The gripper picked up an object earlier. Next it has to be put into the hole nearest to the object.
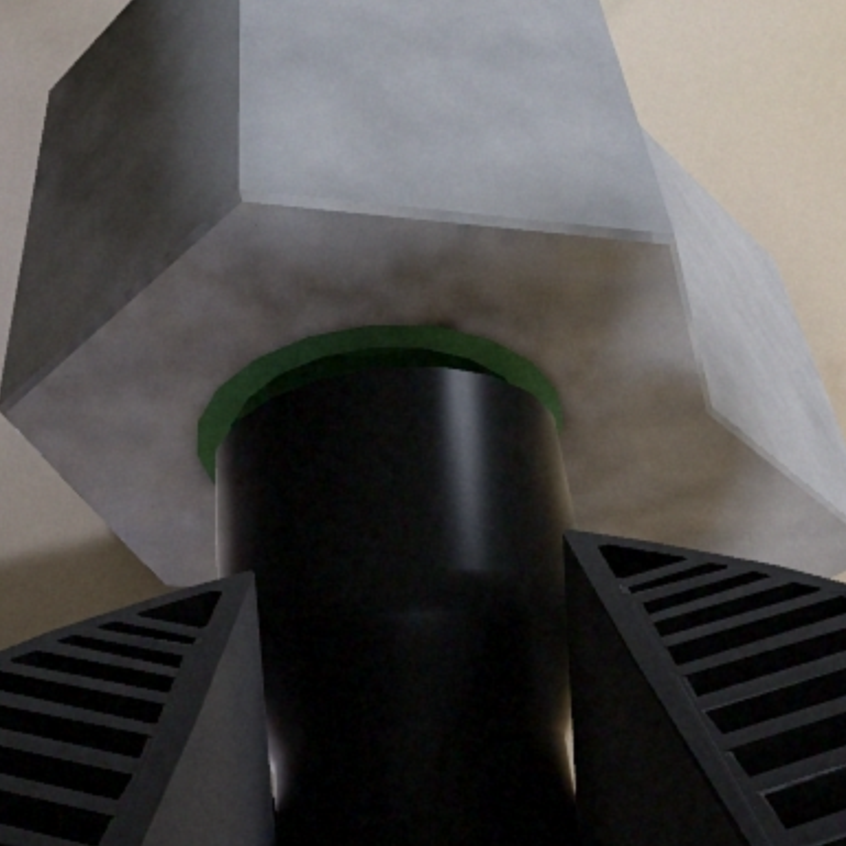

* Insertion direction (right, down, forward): [-0.06, -0.72, 0.69]
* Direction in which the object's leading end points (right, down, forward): [-0.08, -0.78, 0.62]
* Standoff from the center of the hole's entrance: 10.4 mm
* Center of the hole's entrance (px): (380, 440)
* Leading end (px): (387, 458)
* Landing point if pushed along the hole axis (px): (377, 350)
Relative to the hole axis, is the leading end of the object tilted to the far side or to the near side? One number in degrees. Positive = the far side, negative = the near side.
-5
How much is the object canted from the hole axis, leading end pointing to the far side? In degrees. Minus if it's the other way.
-5
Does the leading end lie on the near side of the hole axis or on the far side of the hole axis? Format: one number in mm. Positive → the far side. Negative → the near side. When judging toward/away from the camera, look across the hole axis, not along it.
-13.1
